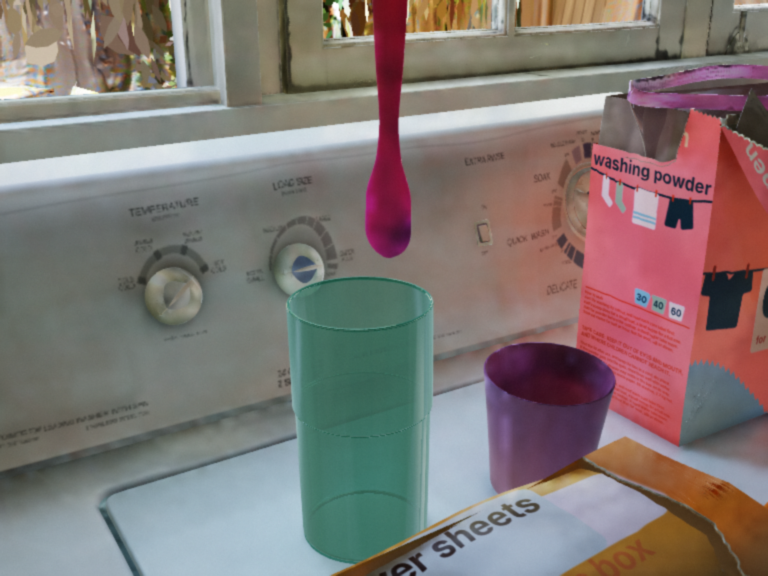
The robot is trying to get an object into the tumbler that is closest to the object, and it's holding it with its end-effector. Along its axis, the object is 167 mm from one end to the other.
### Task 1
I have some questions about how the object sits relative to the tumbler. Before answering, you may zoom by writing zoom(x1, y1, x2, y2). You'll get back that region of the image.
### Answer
zoom(150, 60, 520, 430)
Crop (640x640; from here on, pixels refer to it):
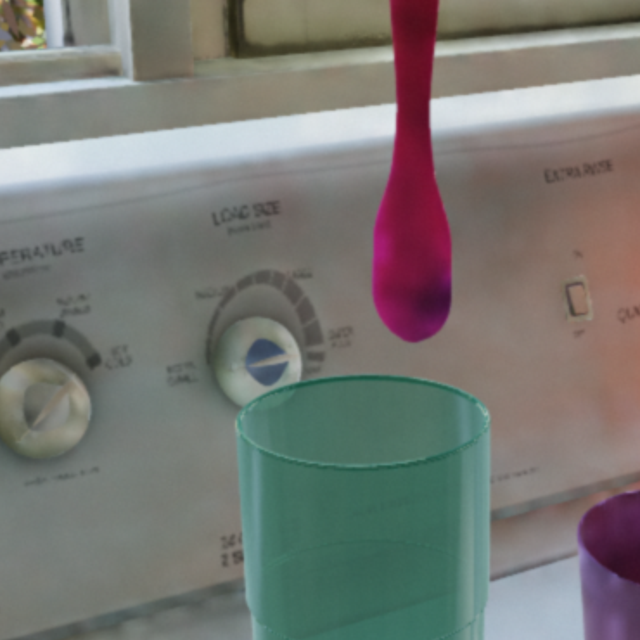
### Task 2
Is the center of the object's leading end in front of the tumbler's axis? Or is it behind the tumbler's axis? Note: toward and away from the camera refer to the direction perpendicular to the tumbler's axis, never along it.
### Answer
Behind
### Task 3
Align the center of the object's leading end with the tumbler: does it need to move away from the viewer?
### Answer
No
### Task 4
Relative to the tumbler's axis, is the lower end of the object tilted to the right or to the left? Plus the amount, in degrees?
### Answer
0.6° left
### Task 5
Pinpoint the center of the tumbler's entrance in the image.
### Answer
(363, 418)
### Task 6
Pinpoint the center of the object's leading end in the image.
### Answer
(411, 340)
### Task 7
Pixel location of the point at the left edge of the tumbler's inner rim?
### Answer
(242, 419)
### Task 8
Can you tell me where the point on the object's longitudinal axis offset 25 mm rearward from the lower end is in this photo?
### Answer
(411, 267)
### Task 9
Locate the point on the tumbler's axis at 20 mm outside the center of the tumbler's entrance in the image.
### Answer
(362, 356)
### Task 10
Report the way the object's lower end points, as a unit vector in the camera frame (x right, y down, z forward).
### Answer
[0.00, 0.94, 0.35]
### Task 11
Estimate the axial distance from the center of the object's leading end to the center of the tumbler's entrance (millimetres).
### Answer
11
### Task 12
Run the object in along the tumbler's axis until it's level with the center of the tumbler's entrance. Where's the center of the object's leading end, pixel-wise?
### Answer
(411, 373)
